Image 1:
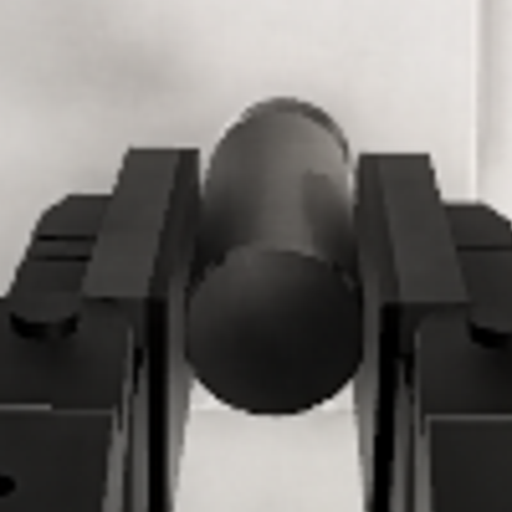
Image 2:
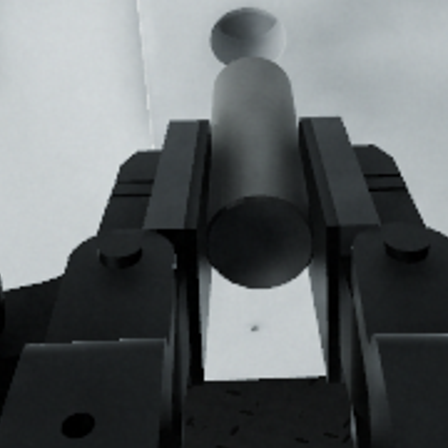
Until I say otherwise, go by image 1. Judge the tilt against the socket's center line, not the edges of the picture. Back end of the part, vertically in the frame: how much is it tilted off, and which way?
10°, down

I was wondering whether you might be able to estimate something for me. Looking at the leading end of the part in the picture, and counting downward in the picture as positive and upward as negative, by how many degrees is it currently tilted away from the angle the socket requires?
-10°

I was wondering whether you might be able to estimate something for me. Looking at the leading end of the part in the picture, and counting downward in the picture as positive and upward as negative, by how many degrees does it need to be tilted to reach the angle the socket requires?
+10°
